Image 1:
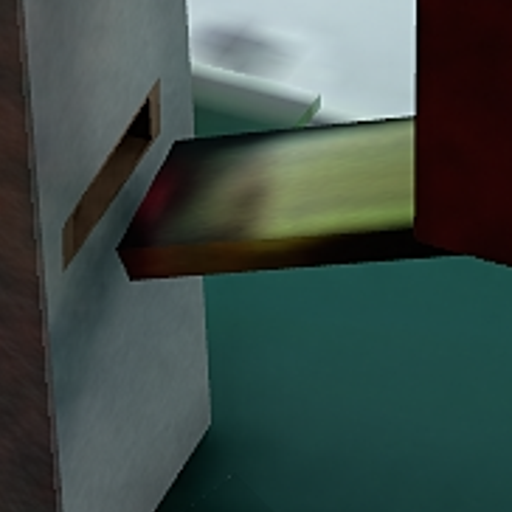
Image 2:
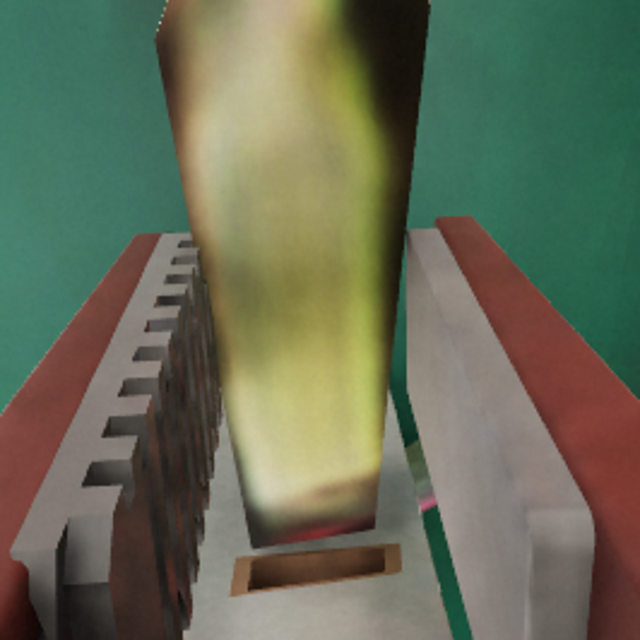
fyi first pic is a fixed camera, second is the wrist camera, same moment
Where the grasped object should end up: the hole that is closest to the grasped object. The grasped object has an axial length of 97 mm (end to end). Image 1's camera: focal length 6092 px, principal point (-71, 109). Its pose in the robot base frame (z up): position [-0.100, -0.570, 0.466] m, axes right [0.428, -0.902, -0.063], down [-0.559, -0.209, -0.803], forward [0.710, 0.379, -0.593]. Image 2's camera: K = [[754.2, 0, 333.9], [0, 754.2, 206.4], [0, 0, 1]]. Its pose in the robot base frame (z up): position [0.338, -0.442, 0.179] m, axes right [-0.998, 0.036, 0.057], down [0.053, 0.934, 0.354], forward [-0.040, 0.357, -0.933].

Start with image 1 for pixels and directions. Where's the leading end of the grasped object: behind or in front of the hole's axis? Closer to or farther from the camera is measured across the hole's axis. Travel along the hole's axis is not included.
Behind
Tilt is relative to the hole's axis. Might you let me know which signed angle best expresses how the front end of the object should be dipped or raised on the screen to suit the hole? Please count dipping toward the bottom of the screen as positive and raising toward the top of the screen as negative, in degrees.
-16°
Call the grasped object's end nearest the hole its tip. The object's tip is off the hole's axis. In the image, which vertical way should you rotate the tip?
Up
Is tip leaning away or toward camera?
away
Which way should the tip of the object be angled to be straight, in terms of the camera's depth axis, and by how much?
Toward the camera, 14°
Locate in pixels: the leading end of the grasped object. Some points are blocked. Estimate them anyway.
(148, 210)
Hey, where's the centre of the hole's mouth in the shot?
(111, 173)
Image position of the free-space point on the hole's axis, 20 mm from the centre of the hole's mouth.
(296, 216)
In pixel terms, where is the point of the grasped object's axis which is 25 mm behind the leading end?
(361, 189)
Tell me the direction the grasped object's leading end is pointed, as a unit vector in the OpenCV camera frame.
[-0.82, 0.09, 0.57]
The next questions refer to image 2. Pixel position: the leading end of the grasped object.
(314, 528)
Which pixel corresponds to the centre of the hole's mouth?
(317, 568)
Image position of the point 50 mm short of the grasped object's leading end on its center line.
(300, 300)
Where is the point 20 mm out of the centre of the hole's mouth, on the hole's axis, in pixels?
(311, 453)
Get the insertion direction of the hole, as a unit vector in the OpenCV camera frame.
[0.04, 0.93, 0.36]
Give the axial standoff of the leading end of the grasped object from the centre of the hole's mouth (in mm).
3.7 mm
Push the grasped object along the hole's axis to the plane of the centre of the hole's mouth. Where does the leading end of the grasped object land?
(315, 548)
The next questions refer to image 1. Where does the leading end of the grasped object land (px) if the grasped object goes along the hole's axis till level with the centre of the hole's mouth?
(114, 202)
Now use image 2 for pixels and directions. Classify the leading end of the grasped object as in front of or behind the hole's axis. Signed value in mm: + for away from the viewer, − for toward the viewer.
3.9
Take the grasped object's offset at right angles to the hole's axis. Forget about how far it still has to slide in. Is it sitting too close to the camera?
No
